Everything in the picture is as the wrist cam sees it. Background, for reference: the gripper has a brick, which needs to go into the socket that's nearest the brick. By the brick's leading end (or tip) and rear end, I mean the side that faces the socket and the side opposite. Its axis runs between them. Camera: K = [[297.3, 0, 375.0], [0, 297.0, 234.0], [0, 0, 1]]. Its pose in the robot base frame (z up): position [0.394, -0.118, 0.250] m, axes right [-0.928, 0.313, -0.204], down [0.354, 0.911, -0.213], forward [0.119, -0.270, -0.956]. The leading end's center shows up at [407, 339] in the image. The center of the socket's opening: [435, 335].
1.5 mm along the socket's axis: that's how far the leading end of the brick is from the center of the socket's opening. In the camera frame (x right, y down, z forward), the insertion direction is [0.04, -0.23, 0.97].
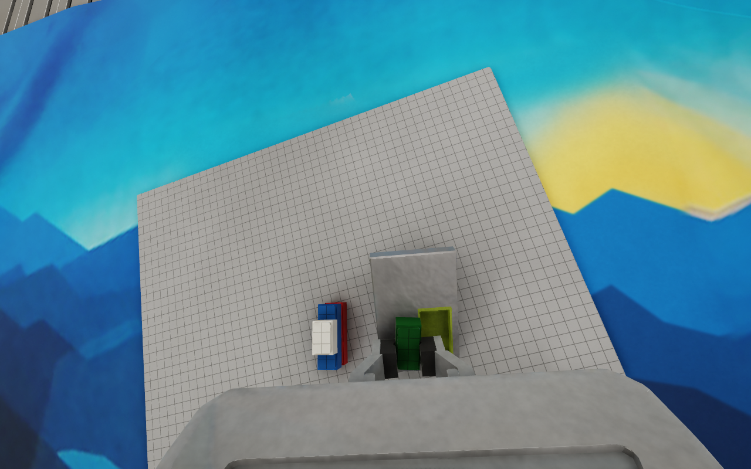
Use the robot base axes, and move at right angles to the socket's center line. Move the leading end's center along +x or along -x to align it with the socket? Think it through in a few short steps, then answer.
Move right ≈ 19.1 mm, along [-0.99, 0.15, -0.08]
Move to the far side ≈ 1.5 mm, along [0.17, 0.88, -0.45]
x: 19.1 × -0.99 + 1.5 × 0.17 = -18.7 mm
So: -x

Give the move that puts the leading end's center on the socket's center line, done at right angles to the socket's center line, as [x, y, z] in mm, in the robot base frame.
[-18.6, 4.1, -2.1]

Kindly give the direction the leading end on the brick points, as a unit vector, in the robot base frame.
[0.00, -0.45, -0.89]

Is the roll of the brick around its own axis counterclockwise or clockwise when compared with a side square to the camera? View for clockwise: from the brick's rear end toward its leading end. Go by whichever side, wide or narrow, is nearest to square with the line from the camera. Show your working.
Across its leading end, its midline runs from [395, 338] to [419, 339]
Square to the camera, that would run from [395, 340] to [419, 338]
So it's rolled about 7° clockwise
So: clockwise

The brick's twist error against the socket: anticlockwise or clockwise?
The twist error is clockwise.

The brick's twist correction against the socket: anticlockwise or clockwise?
The twist correction is anticlockwise.

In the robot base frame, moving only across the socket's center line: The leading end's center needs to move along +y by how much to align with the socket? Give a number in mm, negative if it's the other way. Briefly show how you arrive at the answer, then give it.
Move right ≈ 19.1 mm, along [-0.99, 0.15, -0.08]
Move to the far side ≈ 1.5 mm, along [0.17, 0.88, -0.45]
y: 19.1 × 0.15 + 1.5 × 0.88 = 4.2 mm
So: 4.2

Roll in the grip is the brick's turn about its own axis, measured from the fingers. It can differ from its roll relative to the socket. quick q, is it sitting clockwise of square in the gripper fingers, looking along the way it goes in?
yes

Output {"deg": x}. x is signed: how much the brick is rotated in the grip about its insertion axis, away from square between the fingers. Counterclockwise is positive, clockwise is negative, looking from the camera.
{"deg": -6}
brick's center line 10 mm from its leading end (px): [408, 348]
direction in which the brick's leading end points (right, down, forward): [0.04, -0.22, 0.97]
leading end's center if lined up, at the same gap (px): [436, 336]
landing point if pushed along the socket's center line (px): [407, 337]
